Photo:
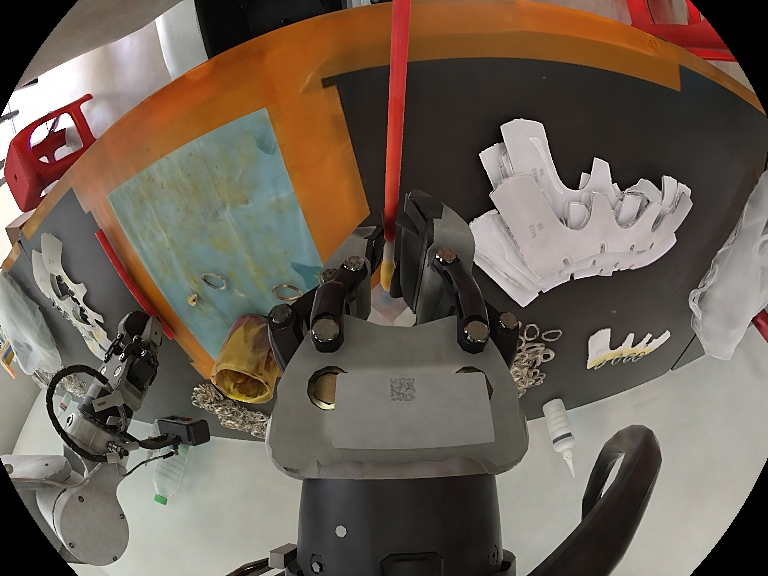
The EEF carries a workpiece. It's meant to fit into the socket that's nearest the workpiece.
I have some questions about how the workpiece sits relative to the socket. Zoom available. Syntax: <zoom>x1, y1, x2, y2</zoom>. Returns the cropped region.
<zoom>330, 230, 430, 330</zoom>
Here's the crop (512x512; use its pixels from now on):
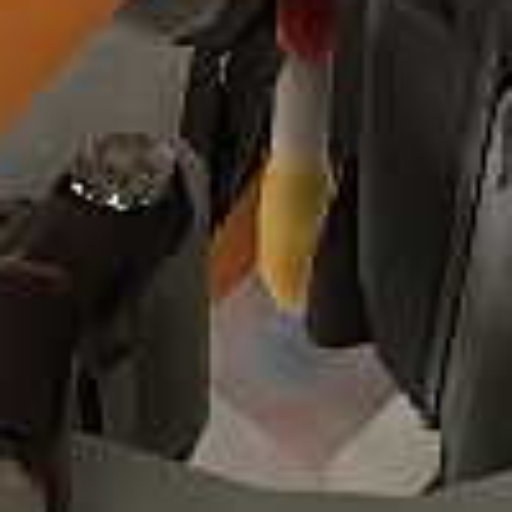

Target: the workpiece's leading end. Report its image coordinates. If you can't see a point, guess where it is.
(292, 313)

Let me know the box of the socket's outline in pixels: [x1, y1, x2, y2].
[241, 313, 339, 401]

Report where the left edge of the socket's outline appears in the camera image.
(240, 355)

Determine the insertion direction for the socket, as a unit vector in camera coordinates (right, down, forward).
[-0.01, 0.50, 0.87]

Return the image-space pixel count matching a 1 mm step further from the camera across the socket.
6.5

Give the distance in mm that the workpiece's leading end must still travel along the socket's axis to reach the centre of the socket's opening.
5.8 mm

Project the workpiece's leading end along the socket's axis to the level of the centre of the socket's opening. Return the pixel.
(291, 334)

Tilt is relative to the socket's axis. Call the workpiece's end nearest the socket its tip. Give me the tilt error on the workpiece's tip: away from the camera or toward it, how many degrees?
Toward the camera, 8°

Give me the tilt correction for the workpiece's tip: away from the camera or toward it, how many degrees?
Away from the camera, 8°

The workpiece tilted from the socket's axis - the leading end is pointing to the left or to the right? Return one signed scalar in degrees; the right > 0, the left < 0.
-1

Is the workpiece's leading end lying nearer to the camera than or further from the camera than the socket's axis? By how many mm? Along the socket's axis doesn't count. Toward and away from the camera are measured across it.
further, 3.4 mm
